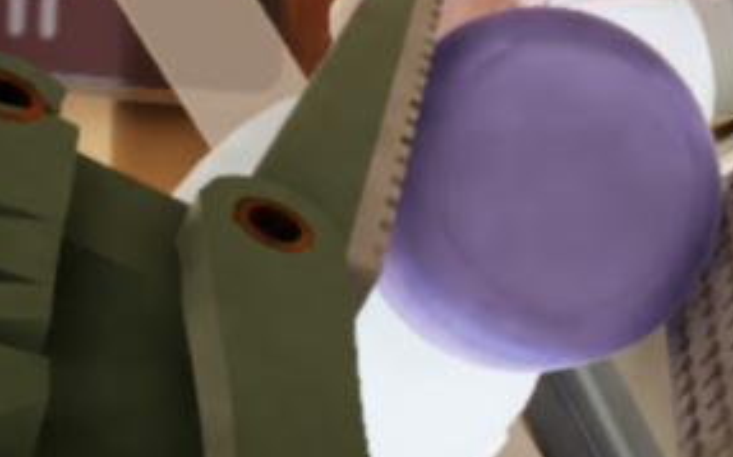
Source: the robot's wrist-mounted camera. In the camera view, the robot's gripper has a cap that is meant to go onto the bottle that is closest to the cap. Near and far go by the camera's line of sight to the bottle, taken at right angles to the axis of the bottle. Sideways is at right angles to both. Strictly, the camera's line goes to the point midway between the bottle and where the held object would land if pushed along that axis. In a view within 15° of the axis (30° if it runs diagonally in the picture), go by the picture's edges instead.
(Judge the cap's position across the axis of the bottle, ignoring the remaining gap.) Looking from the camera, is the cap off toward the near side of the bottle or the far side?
Near side
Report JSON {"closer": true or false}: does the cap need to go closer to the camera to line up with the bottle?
{"closer": false}
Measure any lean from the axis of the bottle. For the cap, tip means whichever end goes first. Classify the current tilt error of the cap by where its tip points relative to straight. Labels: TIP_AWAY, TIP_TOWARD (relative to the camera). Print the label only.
TIP_AWAY
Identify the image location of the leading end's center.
(519, 200)
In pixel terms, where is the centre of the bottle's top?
(463, 229)
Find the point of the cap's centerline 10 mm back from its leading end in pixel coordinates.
(543, 186)
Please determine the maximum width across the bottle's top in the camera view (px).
272 px
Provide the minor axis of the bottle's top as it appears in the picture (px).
246 px
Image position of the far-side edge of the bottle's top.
(567, 169)
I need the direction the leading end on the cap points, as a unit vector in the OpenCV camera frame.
[-0.25, 0.17, 0.95]
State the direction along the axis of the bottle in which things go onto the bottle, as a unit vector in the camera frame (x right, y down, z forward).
[-0.35, 0.22, 0.91]
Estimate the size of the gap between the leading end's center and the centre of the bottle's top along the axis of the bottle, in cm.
2.88 cm
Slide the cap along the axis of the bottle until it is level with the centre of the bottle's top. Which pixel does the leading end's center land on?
(439, 245)
